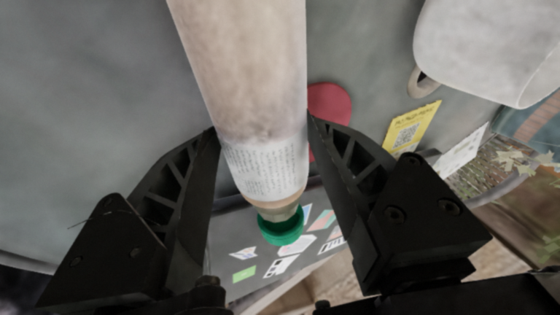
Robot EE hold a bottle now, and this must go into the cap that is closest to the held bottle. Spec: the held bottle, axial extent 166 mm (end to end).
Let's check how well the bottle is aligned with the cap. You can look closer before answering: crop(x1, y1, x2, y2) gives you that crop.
crop(200, 10, 440, 250)
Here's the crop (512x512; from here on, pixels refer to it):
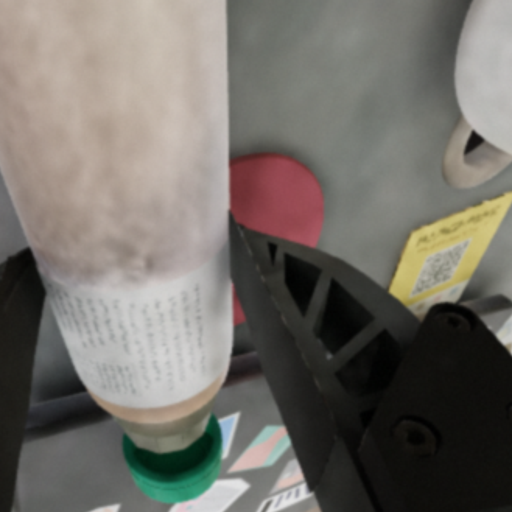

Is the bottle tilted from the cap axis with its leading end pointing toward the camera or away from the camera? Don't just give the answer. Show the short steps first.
If it were straight, the bottle would be seen about 39° from end-on
It's seen about 36° from end-on
Its back end leans 39 - 36 = 3° toward the camera, so its leading end points away from the camera
Final answer: away

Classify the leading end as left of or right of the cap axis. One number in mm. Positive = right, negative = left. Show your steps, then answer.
Leading end at [165, 413], cap at [171, 436]
Gap along the axis ≈ 11.4 mm
Pushed straight in, it lands at [169, 430]
Its miss has a component of 1.5 px left
Scale that way ≈ 2.46 px/mm
Offset = 1.5 / 2.46 = 0.6 mm
Final answer: -0.6

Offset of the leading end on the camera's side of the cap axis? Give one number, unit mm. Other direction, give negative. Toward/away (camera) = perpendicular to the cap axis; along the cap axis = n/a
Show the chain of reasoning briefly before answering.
Leading end at [165, 413], cap at [171, 436]
Gap along the axis ≈ 11.4 mm
Pushed straight in, it lands at [169, 430]
Its miss has a component of 5.9 px away from the camera
Scale that way ≈ 2.05 px/mm
Offset = 5.9 / 2.05 = 2.9 mm
Final answer: -2.9
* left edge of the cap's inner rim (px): [129, 444]
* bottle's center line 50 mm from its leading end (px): [148, 321]
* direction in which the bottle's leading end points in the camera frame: [0.11, 0.74, 0.67]
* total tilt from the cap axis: 3 degrees
